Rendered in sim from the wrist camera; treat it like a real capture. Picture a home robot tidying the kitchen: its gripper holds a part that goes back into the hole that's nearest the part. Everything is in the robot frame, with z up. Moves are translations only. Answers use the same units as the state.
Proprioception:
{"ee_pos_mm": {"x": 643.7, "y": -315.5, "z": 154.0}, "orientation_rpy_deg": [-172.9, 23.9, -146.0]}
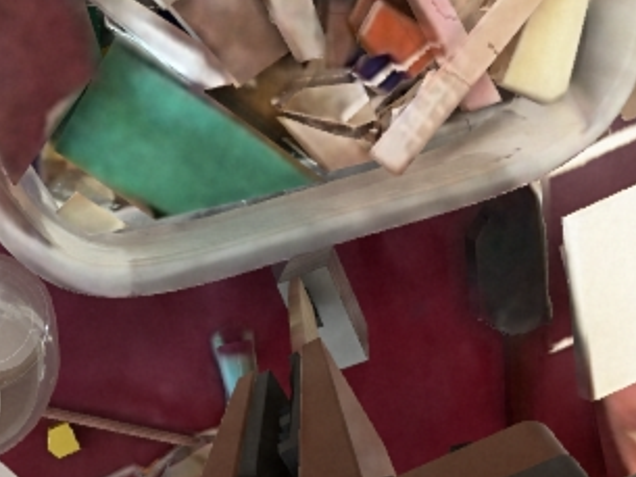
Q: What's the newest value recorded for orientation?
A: [-172.9, 23.9, -146.0]
